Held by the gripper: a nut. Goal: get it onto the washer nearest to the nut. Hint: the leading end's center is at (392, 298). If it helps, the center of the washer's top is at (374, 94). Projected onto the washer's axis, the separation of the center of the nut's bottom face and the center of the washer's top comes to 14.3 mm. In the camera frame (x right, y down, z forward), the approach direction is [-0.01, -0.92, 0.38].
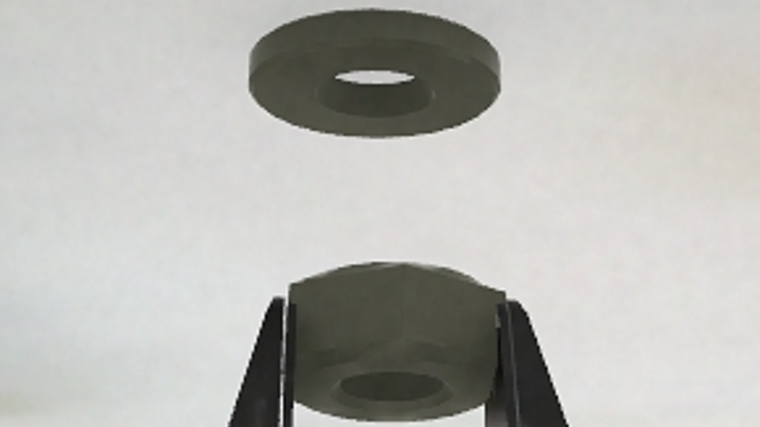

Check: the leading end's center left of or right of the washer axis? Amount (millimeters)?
right, 1.4 mm

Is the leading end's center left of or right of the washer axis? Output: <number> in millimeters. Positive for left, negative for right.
-1.4

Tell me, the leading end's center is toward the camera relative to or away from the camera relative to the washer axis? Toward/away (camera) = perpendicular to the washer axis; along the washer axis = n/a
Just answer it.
away

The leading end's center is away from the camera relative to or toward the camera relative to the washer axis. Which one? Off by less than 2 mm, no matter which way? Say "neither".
neither

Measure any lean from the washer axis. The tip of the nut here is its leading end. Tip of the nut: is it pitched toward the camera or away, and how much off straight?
Away, 5°

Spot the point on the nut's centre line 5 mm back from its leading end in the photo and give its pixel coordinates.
(392, 370)

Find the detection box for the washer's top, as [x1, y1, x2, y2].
[247, 43, 500, 139]

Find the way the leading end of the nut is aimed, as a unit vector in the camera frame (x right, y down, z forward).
[-0.01, -0.88, 0.47]

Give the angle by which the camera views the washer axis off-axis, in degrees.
68 degrees

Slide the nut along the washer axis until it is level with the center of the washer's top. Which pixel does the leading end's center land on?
(394, 100)

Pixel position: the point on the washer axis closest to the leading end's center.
(371, 294)
